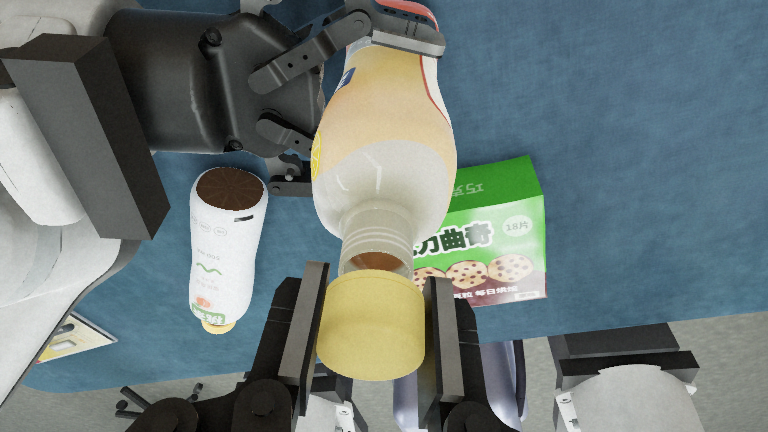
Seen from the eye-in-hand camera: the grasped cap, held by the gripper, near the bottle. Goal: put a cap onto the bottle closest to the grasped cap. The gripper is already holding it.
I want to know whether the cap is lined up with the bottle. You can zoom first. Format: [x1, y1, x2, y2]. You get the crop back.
[300, 160, 540, 400]
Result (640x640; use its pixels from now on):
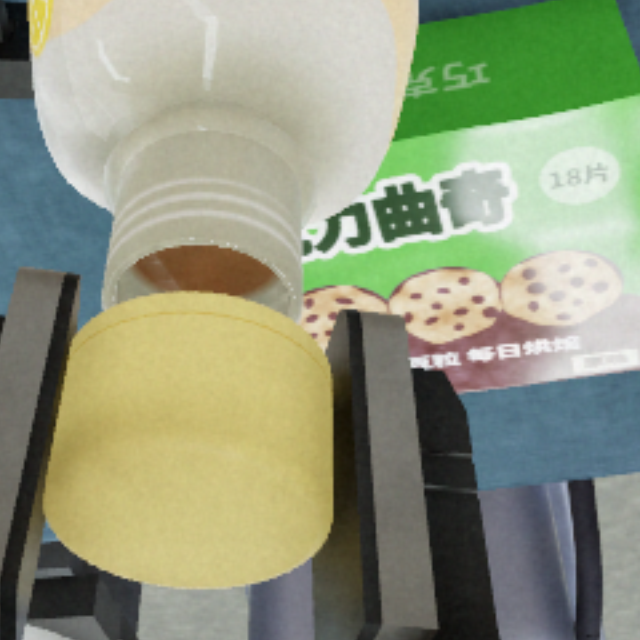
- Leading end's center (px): [197, 376]
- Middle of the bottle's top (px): [202, 306]
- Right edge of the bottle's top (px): [303, 313]
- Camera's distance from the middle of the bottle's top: 14.6 cm
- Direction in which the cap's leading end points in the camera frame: [0.05, -0.68, 0.73]
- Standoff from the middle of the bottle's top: 14.4 mm
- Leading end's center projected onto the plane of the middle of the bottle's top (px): [204, 280]
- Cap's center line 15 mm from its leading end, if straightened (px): [189, 493]
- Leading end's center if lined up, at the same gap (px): [195, 401]
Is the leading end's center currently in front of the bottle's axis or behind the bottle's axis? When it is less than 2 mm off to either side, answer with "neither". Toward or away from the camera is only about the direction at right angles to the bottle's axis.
In front
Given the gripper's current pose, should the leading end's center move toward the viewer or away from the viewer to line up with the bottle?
Away
